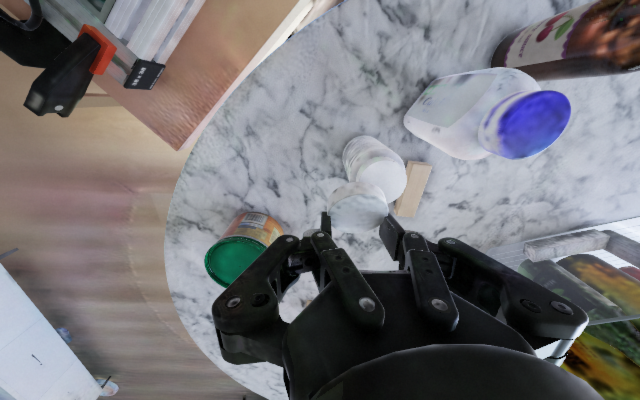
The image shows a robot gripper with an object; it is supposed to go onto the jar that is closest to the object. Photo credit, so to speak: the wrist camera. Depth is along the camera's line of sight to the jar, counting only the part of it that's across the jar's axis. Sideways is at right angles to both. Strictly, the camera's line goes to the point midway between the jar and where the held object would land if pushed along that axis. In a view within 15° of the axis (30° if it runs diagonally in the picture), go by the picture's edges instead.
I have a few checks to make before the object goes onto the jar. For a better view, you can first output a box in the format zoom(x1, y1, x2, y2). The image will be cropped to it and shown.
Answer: zoom(260, 80, 440, 260)
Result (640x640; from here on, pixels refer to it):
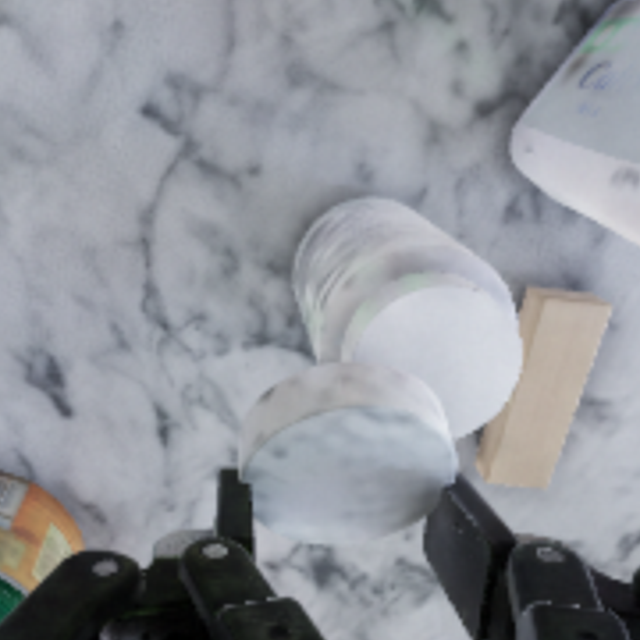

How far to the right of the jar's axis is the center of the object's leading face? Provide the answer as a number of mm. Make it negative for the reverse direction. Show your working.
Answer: Leading end at x=339, y=438, jar at x=435, y=368
Gap along the axis ≈ 13.8 mm
Pushed straight on, it lands at x=331, y=413
Its miss has a component of 112.7 px to the left
Scale that way ≈ 4.22 px/mm
Offset = 112.7 / 4.22 = 26.7 mm
Final answer: -26.7

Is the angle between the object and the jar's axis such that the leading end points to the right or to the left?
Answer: Right

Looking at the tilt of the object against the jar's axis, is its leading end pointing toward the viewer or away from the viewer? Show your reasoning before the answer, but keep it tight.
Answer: Leading end at x=339, y=438
10 mm back along its center line: x=345, y=470
If it were straight, that would be at x=346, y=459
The difference has a component of 11.0 px away from the viewer
At about 4.0 px/mm, that's 11.0 / 4.0 = 2.8 mm
Its rear end leans asin(2.8 / 10) = 16° that way, so its leading end points toward the viewer
Final answer: Toward
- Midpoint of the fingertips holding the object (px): x=333, y=501
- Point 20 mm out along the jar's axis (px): x=460, y=403
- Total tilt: 18°
